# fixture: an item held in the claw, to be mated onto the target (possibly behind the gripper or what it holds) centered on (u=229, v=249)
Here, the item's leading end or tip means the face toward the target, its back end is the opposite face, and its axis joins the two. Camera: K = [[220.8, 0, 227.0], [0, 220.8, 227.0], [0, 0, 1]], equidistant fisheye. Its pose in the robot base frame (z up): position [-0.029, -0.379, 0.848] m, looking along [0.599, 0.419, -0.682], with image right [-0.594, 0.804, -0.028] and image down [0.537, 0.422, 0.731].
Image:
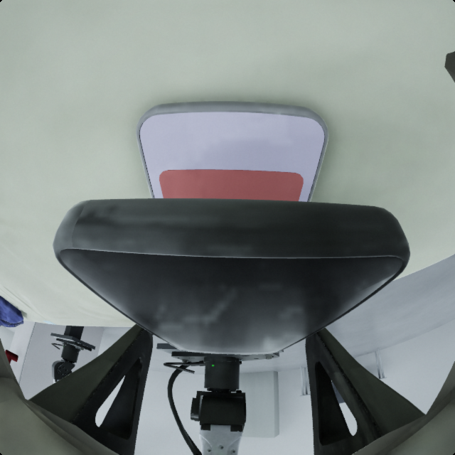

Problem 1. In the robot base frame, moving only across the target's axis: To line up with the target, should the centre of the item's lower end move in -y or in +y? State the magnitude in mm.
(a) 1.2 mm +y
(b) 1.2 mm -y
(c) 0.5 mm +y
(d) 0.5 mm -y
a
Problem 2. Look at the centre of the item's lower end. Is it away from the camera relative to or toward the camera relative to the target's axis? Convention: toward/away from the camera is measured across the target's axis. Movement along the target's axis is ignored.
toward
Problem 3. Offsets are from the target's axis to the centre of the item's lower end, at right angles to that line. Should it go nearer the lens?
No
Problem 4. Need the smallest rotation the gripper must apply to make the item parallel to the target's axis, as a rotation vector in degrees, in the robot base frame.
[3, -4, 0]
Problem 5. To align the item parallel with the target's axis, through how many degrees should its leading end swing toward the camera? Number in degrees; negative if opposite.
-5
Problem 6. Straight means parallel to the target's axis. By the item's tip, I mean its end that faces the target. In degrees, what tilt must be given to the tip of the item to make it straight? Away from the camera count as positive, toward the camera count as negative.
+5°
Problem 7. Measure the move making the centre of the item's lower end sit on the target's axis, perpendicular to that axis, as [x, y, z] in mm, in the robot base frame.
[3.0, 1.2, 0.0]
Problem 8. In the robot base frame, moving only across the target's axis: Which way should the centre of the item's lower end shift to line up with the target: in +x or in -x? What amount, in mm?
+x, 3.0 mm
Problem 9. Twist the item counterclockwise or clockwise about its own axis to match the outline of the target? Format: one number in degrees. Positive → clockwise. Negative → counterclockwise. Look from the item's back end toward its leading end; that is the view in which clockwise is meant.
0
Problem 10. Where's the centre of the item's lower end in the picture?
[229, 317]
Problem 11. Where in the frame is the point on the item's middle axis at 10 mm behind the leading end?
[229, 338]
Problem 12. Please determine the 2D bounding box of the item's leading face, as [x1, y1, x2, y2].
[54, 197, 410, 340]
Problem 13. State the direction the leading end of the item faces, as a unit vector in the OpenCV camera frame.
[0.03, -0.79, 0.61]
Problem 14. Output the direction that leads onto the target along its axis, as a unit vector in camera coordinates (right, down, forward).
[0.03, -0.73, 0.68]
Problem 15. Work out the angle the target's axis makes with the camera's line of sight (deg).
53°
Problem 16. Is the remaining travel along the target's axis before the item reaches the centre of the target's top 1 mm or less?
no
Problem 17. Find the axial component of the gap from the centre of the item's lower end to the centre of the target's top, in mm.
42.7 mm
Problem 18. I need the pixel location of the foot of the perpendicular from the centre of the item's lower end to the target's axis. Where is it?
[227, 320]
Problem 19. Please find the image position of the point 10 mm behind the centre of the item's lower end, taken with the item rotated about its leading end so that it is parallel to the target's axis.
[229, 338]
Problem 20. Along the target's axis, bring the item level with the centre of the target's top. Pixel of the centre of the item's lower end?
[231, 246]
